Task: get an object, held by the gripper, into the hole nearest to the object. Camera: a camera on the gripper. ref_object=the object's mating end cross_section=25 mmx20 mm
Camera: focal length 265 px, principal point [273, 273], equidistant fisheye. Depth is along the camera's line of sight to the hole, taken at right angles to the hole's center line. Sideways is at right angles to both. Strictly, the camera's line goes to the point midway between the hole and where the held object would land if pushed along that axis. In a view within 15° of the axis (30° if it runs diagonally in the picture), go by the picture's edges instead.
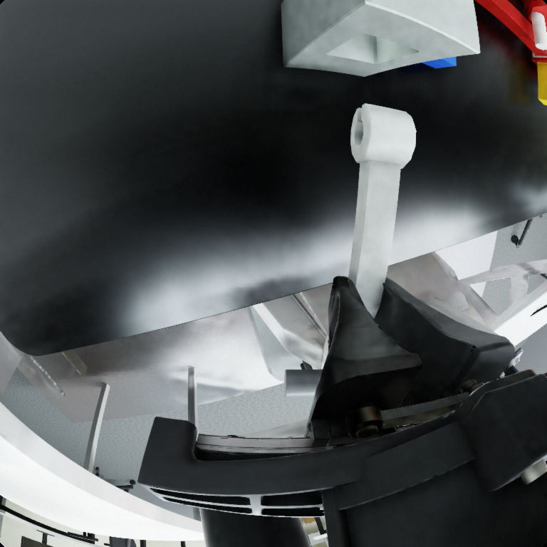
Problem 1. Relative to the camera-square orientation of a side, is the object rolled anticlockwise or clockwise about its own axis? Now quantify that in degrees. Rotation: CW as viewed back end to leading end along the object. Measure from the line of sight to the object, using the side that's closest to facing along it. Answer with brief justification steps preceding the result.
Across its leading end, its midline runs from [359, 105] to [403, 113]
Square to the camera, that would run from [358, 107] to [405, 111]
So it's rolled about 23° clockwise
Answer: clockwise, 23 degrees

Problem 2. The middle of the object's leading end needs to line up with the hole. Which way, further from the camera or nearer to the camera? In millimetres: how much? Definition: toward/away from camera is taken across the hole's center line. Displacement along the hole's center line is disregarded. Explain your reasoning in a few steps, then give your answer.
Leading end at [382, 109], hole at [370, 51]
Gap along the axis ≈ 24.0 mm
Pushed straight in, it lands at [381, 56]
Its miss has a component of 5.1 px further from the camera
Scale that way ≈ 0.72 px/mm
Offset = 5.1 / 0.72 = 7.1 mm
Answer: nearer, 7.1 mm

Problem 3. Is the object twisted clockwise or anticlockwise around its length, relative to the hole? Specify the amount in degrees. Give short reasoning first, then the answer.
Across its leading end, its midline runs from [359, 105] to [403, 113]
Matched to the hole, that would run from [361, 104] to [400, 114]
So it's rolled about 13° anticlockwise
Answer: anticlockwise, 13 degrees

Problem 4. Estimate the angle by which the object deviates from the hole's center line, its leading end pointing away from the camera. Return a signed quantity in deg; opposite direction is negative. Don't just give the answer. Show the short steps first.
If it were straight, the object would be seen about 83° from end-on
It's seen about 75° from end-on
Its back end leans 83 - 75 = 8° nearer to the camera, so its leading end points further from the camera
Answer: 8
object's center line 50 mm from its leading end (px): [374, 224]
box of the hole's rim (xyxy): [325, 32, 421, 64]
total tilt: 8 degrees
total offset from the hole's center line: 8.3 mm
